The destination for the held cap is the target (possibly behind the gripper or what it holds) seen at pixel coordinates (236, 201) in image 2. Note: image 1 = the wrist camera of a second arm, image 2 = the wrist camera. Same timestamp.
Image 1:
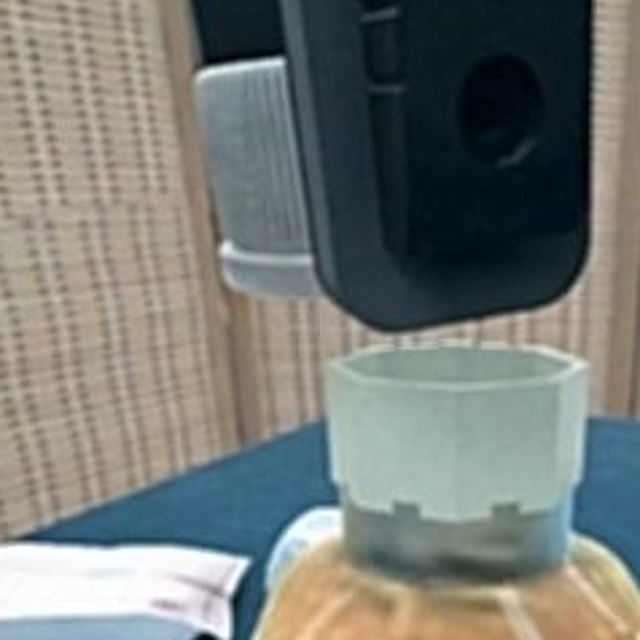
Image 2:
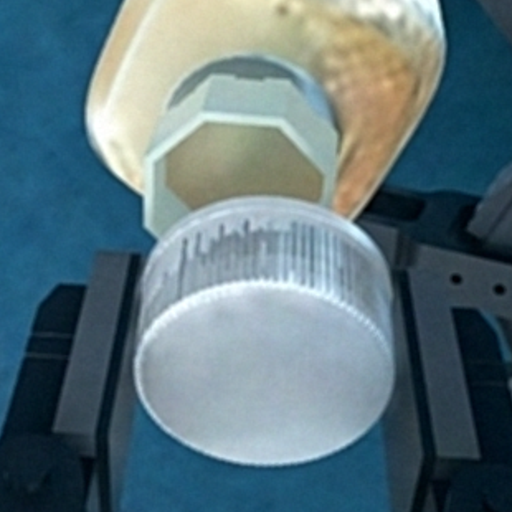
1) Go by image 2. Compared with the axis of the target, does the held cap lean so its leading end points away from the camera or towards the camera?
towards
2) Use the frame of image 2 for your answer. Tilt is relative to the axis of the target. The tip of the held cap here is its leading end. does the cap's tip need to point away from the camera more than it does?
yes
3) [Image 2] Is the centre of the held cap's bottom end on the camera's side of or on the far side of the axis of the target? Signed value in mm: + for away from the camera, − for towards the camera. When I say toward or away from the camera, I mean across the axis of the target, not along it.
8.1
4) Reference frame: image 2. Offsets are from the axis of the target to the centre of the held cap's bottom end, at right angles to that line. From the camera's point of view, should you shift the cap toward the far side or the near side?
The near side
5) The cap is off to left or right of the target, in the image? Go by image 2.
Right
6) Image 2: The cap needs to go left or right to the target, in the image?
Left
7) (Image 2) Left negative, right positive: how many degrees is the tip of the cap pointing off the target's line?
-4°
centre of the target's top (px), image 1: (456,361)
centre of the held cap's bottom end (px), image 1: (401,257)
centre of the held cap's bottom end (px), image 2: (265,295)
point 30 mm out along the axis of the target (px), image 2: (212,314)
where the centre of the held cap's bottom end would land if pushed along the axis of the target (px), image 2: (271,252)
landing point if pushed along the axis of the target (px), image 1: (404,375)
